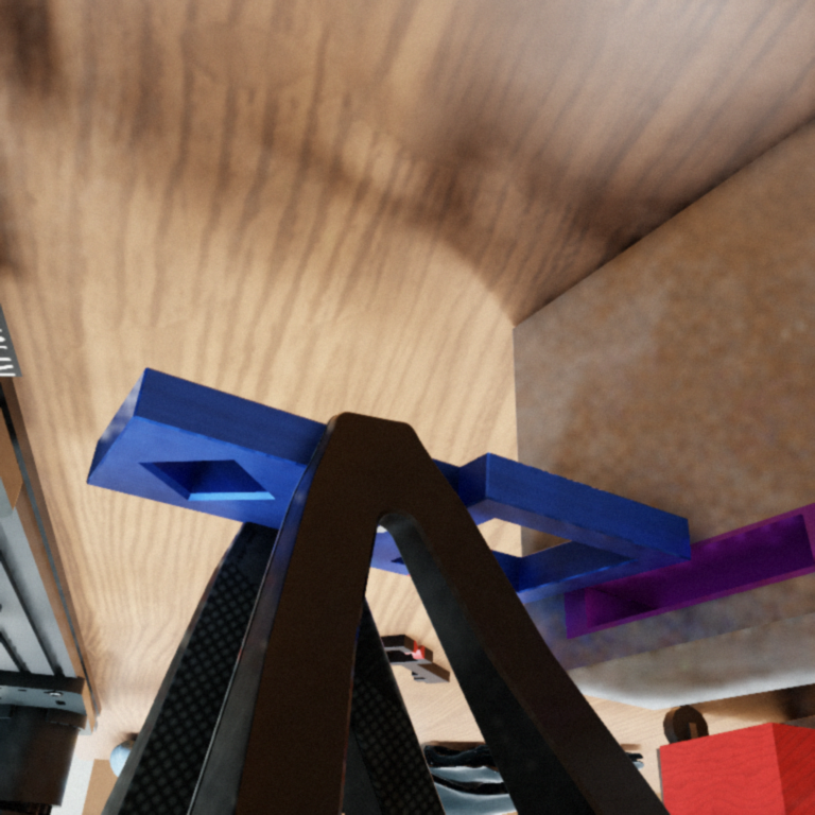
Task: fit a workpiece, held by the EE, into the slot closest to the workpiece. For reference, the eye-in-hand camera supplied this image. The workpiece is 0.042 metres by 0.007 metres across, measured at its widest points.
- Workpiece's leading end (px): [597, 565]
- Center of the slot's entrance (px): [684, 576]
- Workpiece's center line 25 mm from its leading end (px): [485, 534]
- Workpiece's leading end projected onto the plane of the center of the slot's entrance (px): [604, 567]
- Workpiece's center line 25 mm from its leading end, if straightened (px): [492, 530]
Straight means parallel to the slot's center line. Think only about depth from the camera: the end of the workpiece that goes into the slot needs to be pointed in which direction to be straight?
Away from the camera
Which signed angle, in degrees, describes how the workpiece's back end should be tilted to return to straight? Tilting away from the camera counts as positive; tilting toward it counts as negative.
-3.8°
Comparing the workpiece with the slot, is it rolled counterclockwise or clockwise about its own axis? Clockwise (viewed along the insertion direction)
Clockwise
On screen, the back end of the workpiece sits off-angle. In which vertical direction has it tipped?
Down
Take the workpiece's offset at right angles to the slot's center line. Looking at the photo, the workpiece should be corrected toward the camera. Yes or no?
Yes
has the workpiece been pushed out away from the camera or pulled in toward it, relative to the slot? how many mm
pushed out away from the camera, 17.1 mm
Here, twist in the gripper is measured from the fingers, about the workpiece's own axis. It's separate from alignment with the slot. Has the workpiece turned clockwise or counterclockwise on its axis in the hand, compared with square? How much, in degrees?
5.5 degrees clockwise
